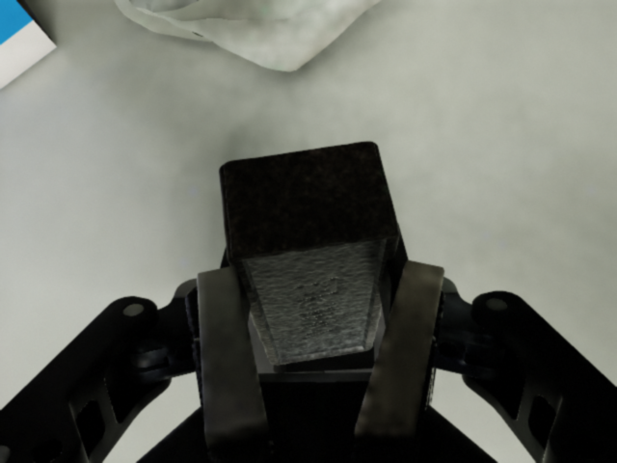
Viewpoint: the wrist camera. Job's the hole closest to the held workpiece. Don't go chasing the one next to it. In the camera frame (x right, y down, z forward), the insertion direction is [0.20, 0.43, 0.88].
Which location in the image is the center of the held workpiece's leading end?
(316, 326)
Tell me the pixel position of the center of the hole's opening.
(322, 337)
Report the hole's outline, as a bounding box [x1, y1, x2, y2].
[272, 301, 375, 373]
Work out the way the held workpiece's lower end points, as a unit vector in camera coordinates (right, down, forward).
[0.04, 0.45, 0.89]
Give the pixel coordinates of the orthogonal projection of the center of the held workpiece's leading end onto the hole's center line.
(316, 326)
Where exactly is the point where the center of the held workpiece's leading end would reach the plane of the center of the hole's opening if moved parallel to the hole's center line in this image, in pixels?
(323, 337)
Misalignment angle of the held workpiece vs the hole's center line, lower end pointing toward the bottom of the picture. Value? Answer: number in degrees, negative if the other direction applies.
1
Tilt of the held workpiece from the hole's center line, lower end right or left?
left
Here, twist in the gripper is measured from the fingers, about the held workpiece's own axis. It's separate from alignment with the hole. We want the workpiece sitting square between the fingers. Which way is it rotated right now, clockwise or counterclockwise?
Right now it's rotated counterclockwise, by 8°.
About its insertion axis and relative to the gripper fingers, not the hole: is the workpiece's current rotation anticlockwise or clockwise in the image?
anticlockwise
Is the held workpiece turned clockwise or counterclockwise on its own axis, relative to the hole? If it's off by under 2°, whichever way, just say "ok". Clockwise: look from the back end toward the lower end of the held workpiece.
counterclockwise
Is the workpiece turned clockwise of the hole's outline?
No.
